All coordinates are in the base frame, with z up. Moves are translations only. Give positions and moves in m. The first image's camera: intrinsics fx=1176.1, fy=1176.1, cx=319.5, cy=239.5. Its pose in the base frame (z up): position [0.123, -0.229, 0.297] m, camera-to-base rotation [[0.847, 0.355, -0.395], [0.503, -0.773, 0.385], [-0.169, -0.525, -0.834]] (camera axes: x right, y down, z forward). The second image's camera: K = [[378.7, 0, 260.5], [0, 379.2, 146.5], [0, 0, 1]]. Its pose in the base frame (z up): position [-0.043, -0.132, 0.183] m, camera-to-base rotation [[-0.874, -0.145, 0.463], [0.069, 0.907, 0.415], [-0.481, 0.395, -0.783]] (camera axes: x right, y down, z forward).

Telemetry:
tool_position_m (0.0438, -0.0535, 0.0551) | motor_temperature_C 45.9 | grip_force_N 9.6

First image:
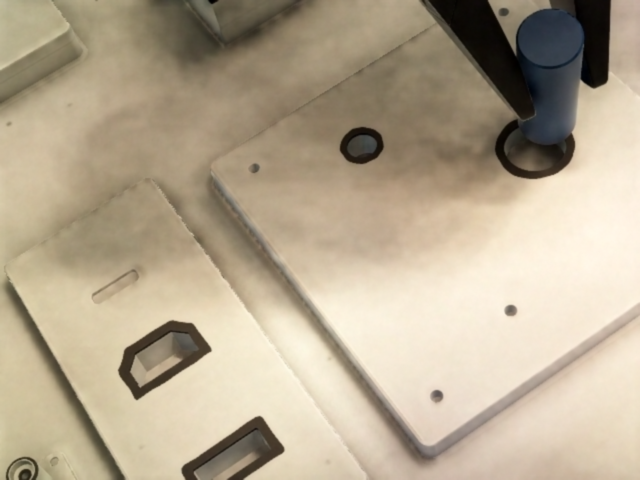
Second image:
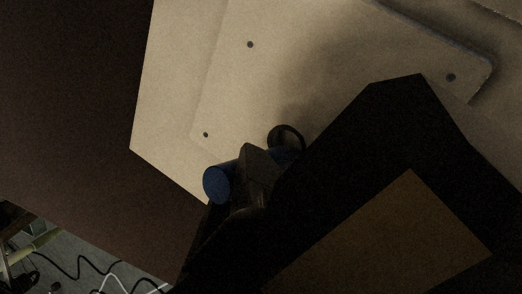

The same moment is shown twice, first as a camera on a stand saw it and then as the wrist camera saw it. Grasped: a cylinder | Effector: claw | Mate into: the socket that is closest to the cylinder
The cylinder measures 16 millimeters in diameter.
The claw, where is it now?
(0.0438, -0.0535, 0.0551)
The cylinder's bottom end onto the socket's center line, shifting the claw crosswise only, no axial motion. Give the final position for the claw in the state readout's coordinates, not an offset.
(0.0434, -0.0604, 0.0551)
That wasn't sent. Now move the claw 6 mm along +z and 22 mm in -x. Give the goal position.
(0.0218, -0.0535, 0.0611)
